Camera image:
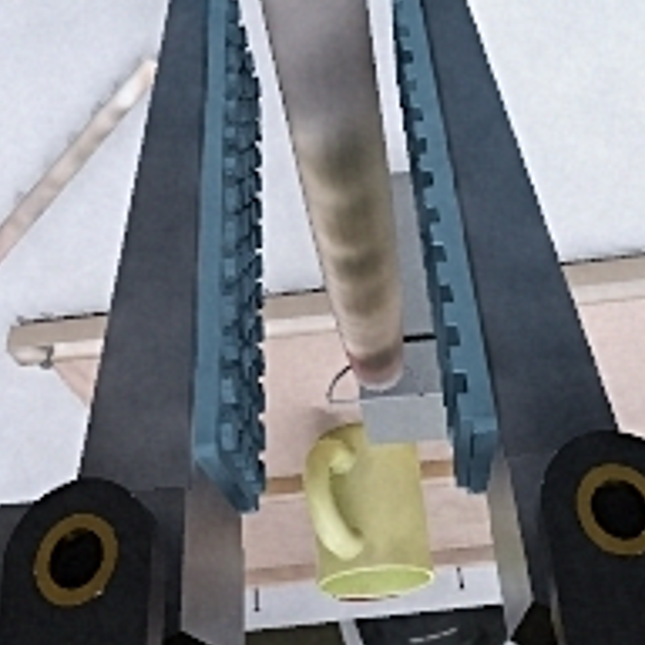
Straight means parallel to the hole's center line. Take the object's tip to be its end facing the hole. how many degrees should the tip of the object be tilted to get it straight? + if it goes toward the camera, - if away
+11°
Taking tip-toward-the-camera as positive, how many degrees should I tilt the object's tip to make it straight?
11 degrees
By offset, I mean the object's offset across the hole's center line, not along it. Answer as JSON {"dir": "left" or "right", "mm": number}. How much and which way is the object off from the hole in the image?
{"dir": "left", "mm": 21.2}
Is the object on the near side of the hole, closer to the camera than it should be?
Yes
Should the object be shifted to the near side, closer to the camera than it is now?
No
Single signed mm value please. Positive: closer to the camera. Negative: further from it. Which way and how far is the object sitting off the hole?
23.5
